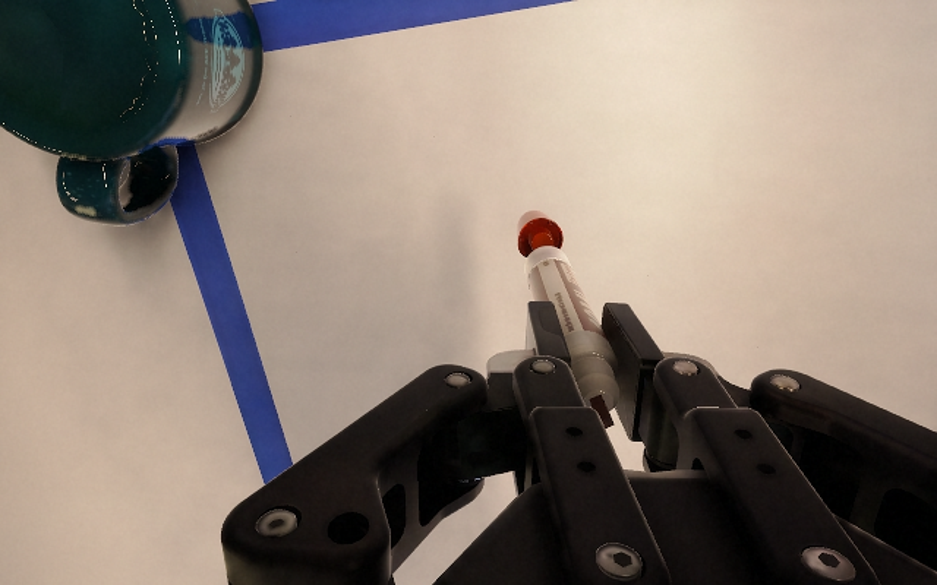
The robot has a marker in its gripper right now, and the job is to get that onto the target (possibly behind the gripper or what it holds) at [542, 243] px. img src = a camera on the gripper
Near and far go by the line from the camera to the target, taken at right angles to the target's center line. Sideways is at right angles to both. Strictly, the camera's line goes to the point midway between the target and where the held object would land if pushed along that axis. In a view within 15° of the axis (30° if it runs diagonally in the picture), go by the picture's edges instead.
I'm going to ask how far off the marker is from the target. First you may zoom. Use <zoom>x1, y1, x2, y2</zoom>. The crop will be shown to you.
<zoom>460, 200, 610, 350</zoom>
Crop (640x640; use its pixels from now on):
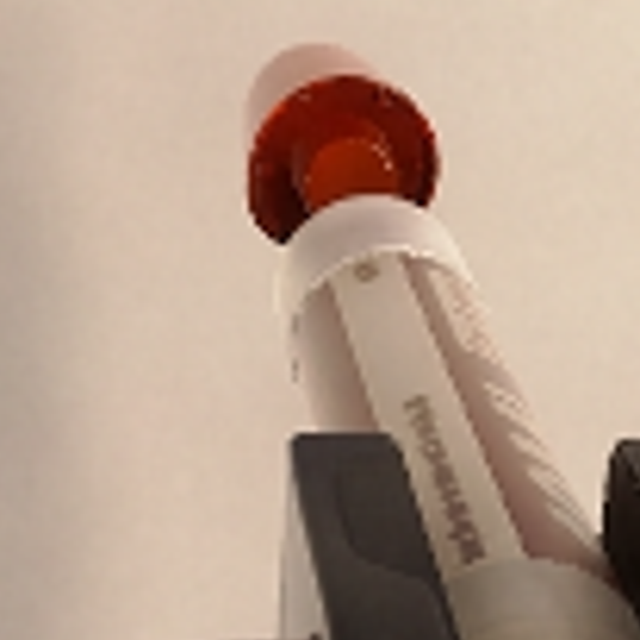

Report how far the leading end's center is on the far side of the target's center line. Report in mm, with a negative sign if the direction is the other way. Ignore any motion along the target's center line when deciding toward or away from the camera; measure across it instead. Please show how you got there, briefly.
Leading end at [368, 285], target at [352, 186]
Gap along the axis ≈ 1.4 mm
Pushed straight on, it lands at [366, 281]
Its miss has a component of 91.5 px away from the camera
Scale that way ≈ 10.18 px/mm
Offset = 91.5 / 10.18 = 9.0 mm
Answer: 9.0

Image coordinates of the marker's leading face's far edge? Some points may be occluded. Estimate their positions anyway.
[407, 365]

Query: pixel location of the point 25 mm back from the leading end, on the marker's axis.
[403, 378]

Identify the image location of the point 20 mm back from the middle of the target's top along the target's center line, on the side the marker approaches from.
[384, 249]

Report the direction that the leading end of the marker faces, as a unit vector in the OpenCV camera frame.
[0.00, -0.35, 0.94]

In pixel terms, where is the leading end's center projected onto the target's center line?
[354, 190]
